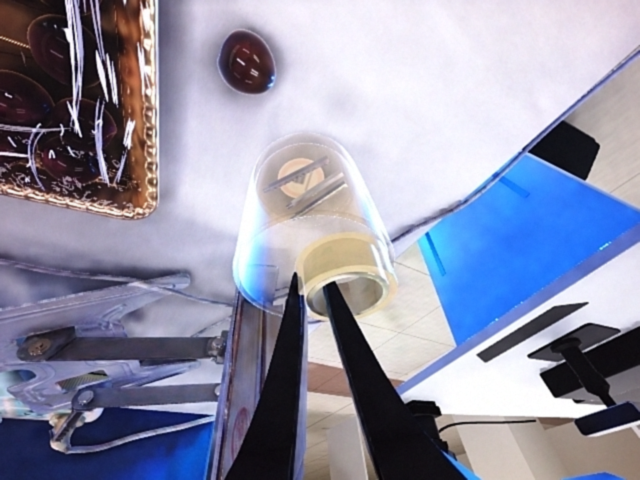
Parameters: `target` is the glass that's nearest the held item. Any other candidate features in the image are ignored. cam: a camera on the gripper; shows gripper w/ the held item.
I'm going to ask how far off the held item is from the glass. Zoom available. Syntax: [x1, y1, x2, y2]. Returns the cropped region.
[190, 80, 560, 450]
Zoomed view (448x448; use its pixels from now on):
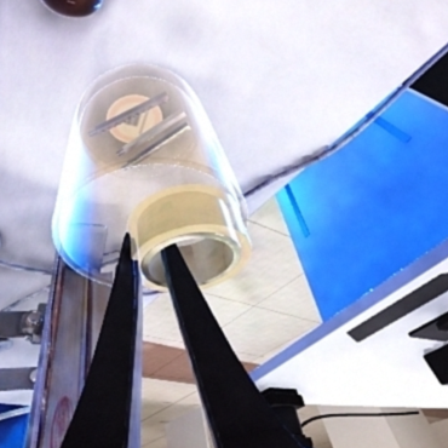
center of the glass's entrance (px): [152, 235]
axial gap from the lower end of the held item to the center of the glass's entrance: 6.9 mm
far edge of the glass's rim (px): [161, 284]
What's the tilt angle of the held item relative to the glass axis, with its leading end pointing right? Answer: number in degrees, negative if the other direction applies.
-1
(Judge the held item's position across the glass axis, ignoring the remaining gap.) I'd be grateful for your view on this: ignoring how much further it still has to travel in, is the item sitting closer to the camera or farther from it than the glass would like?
closer
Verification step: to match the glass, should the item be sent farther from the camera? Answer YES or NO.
YES
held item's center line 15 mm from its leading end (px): [190, 257]
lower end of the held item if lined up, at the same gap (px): [153, 249]
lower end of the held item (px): [182, 223]
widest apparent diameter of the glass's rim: 183 px
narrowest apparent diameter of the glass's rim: 119 px
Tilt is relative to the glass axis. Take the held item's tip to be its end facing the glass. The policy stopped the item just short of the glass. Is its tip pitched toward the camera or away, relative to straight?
Its tip is pitched toward the camera.
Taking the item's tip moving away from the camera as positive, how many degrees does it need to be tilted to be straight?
3°
